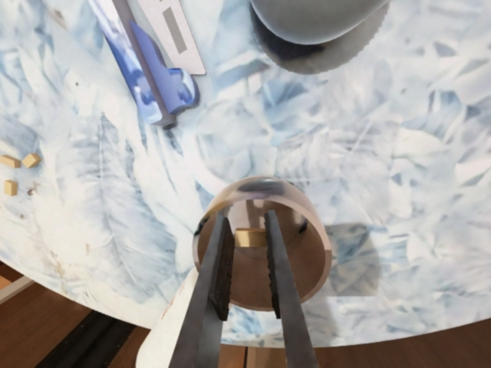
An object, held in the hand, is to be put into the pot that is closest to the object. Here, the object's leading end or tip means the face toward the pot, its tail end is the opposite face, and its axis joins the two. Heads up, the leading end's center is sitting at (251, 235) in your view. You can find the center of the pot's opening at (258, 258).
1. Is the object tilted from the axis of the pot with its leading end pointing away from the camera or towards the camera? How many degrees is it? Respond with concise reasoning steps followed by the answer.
If it were straight, the object would be seen about 33° from end-on
It's seen about 22° from end-on
Its tail end leans 33 - 22 = 11° towards the camera, so its leading end points away from the camera
=> away, 11°

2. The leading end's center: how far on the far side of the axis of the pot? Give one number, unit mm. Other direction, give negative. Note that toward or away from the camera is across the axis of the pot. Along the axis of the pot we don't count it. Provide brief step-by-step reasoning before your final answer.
Leading end at (251, 235), pot at (258, 258)
Gap along the axis ≈ 4.2 mm
Pushed straight in, it lands at (251, 232)
Its miss has a component of 25.4 px towards the camera
Scale that way ≈ 1.23 px/mm
Offset = 25.4 / 1.23 = 20.7 mm
=> -20.7

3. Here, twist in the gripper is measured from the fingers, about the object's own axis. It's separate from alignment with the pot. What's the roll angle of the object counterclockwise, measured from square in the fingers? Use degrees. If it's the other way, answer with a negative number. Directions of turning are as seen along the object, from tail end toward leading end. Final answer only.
-7
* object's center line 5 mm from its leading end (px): (250, 238)
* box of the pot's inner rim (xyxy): [197, 199, 325, 307]
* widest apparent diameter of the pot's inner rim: 129 px
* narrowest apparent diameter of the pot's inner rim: 107 px
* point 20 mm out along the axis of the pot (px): (256, 281)
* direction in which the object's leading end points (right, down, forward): [0.10, -0.08, 0.99]
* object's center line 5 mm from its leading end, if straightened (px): (250, 240)
